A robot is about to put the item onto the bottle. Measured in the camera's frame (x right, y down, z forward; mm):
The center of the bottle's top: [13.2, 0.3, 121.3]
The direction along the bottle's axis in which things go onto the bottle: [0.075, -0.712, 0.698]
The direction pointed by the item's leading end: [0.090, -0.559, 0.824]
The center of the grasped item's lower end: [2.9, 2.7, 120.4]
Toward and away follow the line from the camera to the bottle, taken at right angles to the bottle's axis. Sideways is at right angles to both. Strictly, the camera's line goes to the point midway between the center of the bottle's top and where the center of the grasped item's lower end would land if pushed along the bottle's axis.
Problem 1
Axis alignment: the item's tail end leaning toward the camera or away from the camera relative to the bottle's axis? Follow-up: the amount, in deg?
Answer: toward, 11°
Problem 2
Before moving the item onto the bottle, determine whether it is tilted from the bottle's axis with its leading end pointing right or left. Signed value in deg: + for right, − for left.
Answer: +1
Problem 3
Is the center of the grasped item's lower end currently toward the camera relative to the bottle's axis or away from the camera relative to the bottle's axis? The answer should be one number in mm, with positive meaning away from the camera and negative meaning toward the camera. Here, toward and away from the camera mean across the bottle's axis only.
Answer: +0.8
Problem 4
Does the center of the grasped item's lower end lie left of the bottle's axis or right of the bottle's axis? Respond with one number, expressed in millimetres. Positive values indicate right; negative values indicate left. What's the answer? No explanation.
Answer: -10.2
